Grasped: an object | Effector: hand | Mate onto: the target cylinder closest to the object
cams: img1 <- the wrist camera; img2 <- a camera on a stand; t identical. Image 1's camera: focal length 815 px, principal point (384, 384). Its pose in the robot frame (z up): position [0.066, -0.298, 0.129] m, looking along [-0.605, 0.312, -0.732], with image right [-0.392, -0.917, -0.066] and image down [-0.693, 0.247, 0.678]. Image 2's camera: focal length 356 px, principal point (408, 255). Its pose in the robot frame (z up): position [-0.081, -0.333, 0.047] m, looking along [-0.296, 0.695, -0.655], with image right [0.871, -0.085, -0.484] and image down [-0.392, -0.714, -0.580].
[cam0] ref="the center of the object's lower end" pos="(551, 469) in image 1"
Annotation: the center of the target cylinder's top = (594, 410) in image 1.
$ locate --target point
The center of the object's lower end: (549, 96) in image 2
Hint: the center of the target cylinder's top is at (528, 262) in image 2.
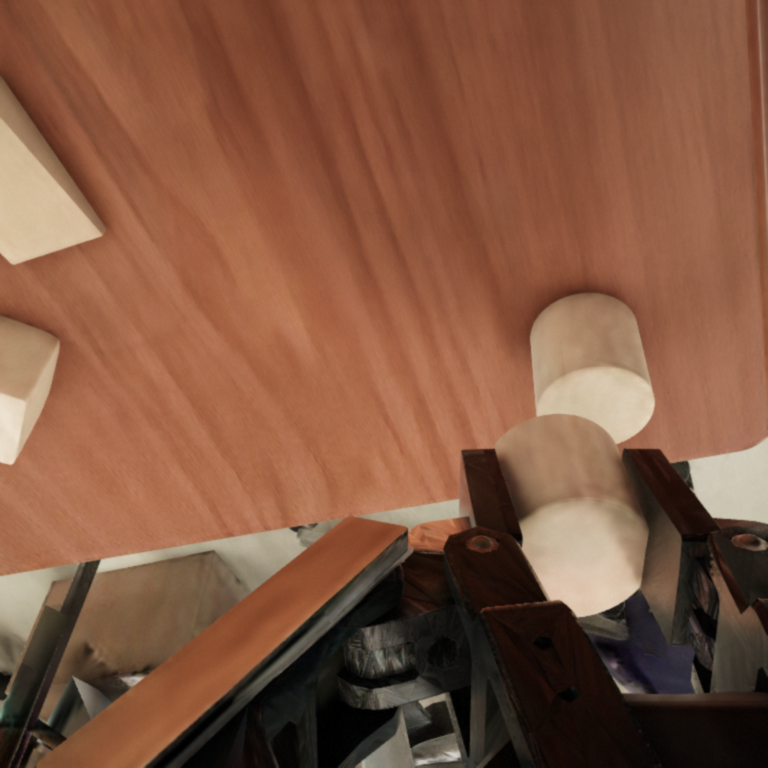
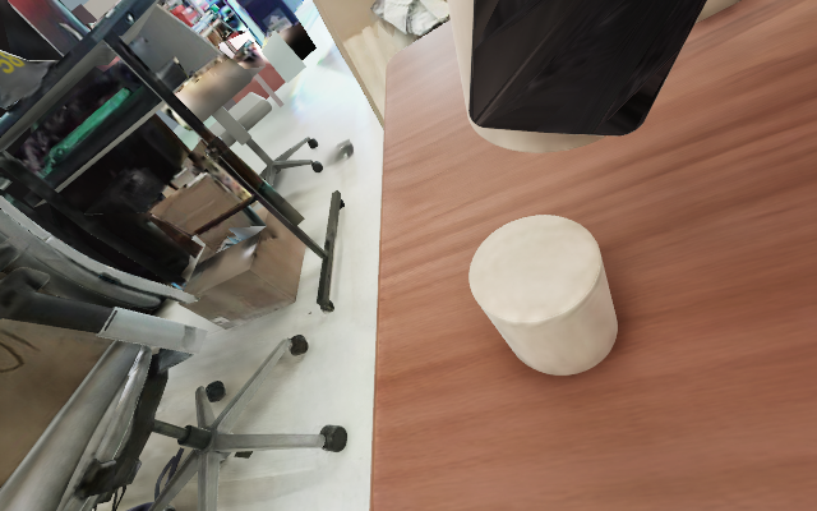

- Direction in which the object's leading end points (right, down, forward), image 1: [0.01, -0.48, 0.87]
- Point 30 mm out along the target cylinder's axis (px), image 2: (481, 161)
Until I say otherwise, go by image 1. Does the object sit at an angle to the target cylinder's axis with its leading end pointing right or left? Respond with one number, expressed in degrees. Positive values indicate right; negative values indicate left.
-6
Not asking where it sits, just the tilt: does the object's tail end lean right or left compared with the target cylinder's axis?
Right
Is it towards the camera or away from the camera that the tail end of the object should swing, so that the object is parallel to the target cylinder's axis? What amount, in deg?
13° away
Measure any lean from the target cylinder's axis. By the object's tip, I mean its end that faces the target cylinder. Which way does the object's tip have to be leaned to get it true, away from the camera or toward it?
Toward
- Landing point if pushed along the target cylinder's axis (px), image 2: (578, 207)
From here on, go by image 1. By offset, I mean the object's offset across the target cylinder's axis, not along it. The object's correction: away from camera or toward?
Away from the camera.
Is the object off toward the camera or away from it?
toward
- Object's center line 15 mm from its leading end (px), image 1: (564, 513)
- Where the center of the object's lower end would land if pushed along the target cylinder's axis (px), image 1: (541, 378)
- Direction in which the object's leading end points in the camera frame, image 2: [0.28, 0.54, 0.79]
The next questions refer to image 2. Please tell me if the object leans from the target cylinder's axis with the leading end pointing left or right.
Left
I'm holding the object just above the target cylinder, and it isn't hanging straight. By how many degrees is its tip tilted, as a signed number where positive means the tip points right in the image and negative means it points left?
-12°
